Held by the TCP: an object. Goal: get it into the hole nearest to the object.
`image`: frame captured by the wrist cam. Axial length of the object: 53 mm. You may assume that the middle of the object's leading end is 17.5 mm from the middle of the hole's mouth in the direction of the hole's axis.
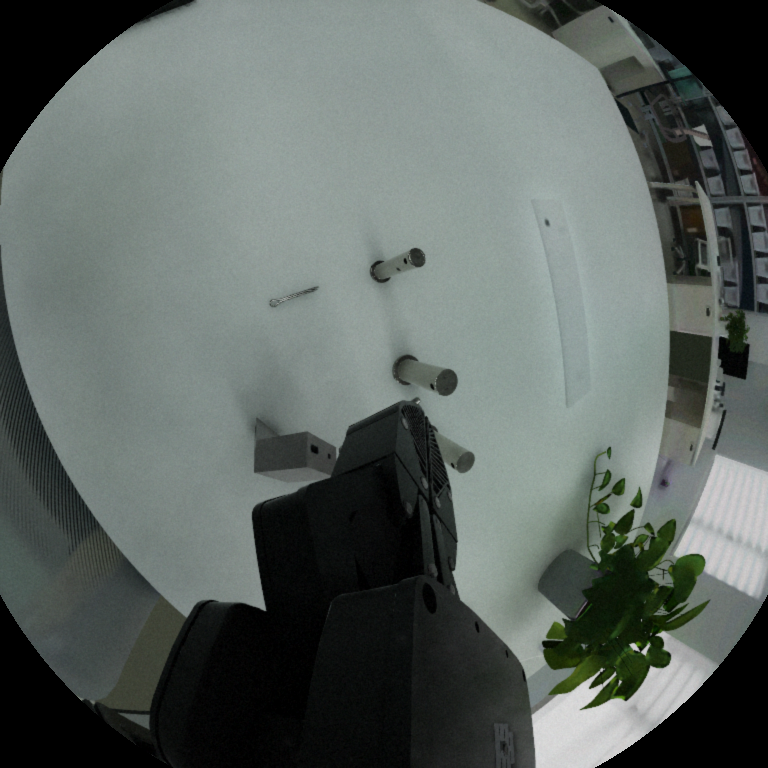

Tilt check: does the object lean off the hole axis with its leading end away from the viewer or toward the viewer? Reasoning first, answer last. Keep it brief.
If it were straight, the object would be seen about 65° from end-on
It's seen about 80° from end-on
Its back end leans 80 - 65 = 15° away from the viewer, so its leading end points toward the viewer
=> toward
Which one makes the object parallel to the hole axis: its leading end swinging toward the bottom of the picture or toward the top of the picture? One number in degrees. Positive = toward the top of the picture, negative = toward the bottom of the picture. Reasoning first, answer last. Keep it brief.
Leading end at (339, 453)
50 mm back along its center line: (414, 403)
If it were straight, that would be at (429, 438)
The difference has a component of 38.2 px toward the top of the picture
At about 1.89 px/mm, that's 38.2 / 1.89 = 20.2 mm
Its back end leans asin(20.2 / 50) = 24° that way, so its leading end points toward the bottom of the picture
=> 24
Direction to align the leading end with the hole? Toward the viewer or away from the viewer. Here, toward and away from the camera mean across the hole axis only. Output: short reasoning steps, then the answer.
Leading end at (339, 453), hole at (314, 449)
Gap along the axis ≈ 17.5 mm
Pushed straight in, it lands at (312, 457)
Its miss has a component of 3.3 px toward the viewer
Scale that way ≈ 0.85 px/mm
Offset = 3.3 / 0.85 = 3.9 mm
=> away
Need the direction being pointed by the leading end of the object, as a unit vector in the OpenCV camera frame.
[-0.83, 0.55, -0.07]
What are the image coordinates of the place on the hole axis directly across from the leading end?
(341, 445)
